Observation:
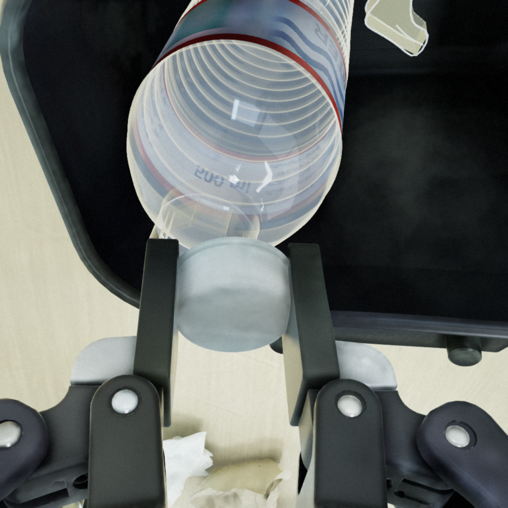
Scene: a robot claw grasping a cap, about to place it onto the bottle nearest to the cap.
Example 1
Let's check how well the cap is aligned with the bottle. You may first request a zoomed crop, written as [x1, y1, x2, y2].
[60, 90, 360, 390]
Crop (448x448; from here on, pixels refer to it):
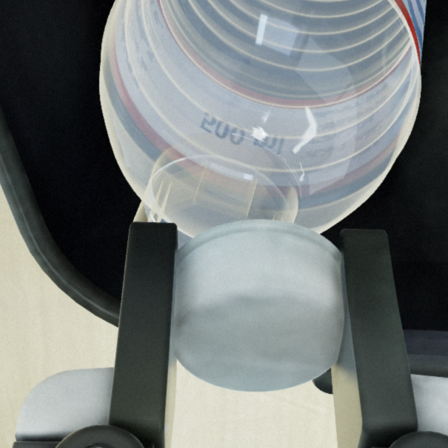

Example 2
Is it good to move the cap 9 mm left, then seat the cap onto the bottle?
Not yet. Swing the cap's back end 12 degrees left, pivoting on its leading end. Then make that move, and push it straight on.

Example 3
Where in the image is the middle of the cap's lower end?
[257, 282]

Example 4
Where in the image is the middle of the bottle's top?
[206, 250]

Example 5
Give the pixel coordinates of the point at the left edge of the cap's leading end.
[166, 271]

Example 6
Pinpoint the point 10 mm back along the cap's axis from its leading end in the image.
[259, 332]

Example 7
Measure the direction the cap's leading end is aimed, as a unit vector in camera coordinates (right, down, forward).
[-0.04, -0.73, 0.68]

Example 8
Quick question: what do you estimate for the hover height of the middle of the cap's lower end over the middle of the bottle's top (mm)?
4 mm

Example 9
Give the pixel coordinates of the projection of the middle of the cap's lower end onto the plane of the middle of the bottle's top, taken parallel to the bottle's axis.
[261, 267]

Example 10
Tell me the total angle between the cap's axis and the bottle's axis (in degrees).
12 degrees
